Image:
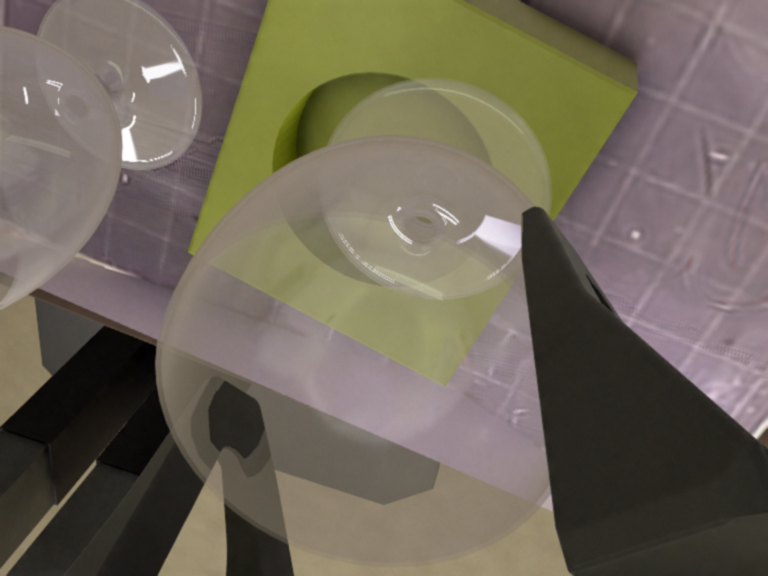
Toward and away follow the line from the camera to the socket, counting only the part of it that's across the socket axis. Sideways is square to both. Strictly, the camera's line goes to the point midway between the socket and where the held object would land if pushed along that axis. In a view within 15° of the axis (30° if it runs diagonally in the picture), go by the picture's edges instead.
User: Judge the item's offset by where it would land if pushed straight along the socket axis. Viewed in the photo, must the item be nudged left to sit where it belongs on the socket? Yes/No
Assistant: Yes

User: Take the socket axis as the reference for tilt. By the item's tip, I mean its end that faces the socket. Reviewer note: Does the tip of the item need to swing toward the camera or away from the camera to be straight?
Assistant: The tip needs to swing 6.2° toward the camera.

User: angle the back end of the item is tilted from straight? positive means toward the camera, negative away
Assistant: +6.2°

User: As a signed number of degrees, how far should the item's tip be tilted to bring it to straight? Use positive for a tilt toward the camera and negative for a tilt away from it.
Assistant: +6.2°

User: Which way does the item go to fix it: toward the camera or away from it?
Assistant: Away from the camera, 15.2 mm.

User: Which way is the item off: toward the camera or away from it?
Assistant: Toward the camera, 15.2 mm.

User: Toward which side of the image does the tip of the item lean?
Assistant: Left
